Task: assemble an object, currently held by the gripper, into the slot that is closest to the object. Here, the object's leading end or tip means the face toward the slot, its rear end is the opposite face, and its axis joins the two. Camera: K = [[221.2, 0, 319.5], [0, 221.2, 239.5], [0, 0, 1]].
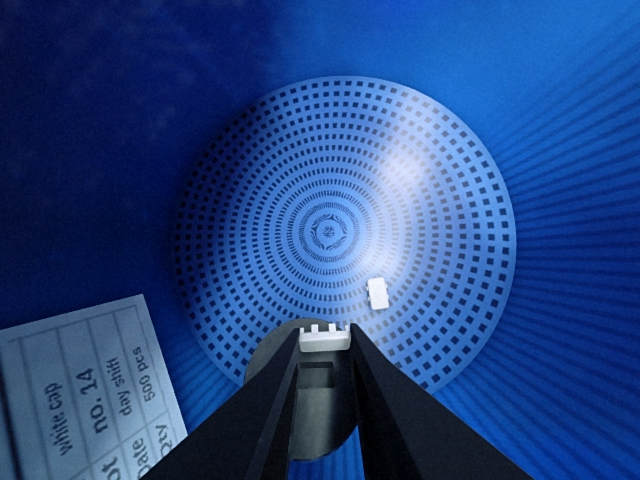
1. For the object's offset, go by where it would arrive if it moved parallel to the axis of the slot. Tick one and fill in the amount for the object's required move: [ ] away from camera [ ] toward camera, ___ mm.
Toward camera, 11.6 mm
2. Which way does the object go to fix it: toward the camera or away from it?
Toward the camera, 11.6 mm.
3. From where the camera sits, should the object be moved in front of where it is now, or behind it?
in front
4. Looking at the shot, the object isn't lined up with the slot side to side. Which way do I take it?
Left
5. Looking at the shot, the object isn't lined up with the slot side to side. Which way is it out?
Right
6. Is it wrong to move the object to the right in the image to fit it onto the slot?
Yes
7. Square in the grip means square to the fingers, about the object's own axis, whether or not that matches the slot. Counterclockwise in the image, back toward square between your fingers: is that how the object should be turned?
No
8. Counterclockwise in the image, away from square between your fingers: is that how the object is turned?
Yes
